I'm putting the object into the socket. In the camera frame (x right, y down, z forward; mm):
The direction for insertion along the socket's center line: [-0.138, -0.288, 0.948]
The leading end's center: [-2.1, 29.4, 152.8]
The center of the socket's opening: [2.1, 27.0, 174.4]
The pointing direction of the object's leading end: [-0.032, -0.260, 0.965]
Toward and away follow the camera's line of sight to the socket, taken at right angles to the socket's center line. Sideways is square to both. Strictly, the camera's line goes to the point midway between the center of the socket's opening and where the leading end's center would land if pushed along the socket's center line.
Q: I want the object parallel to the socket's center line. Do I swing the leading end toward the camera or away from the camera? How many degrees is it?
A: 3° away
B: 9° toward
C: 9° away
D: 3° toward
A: D
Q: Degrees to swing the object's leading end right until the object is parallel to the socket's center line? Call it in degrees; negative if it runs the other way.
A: -5
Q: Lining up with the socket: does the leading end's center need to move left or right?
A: Right
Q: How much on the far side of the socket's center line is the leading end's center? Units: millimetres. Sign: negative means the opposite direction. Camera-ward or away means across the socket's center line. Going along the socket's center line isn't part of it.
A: -6
